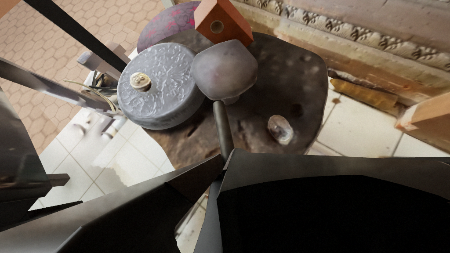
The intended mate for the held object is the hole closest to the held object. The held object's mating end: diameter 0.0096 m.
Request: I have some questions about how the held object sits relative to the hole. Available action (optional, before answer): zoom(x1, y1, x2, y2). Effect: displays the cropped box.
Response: zoom(100, 10, 290, 200)
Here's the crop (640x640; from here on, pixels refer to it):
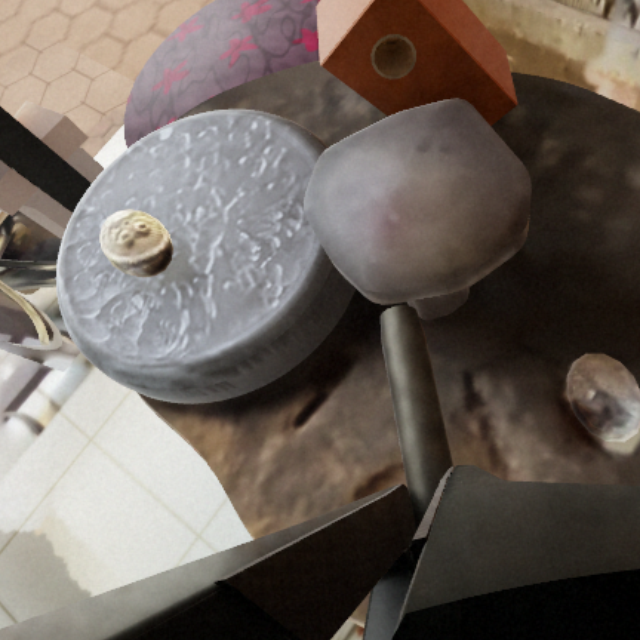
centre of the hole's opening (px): [393, 57]
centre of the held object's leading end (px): [398, 315]
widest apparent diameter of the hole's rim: 40 px
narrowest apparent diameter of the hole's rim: 38 px
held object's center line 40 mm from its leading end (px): [433, 493]
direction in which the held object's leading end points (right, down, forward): [-0.19, -0.92, 0.34]
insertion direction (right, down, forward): [-0.11, -0.95, 0.30]
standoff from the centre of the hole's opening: 76.7 mm
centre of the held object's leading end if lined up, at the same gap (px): [425, 311]
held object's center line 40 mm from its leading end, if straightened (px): [418, 496]
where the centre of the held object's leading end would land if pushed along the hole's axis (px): [371, 61]
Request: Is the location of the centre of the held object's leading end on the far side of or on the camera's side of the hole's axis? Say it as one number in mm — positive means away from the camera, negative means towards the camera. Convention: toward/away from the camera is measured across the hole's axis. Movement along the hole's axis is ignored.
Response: 0.4
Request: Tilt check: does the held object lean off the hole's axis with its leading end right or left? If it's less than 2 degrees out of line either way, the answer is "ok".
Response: left
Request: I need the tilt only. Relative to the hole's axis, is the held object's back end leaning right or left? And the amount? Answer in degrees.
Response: right, 5 degrees
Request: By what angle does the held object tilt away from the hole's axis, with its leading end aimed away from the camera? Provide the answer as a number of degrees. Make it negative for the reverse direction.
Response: 3
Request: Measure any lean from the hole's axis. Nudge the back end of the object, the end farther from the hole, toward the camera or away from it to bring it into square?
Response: Away from it
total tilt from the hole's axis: 5 degrees
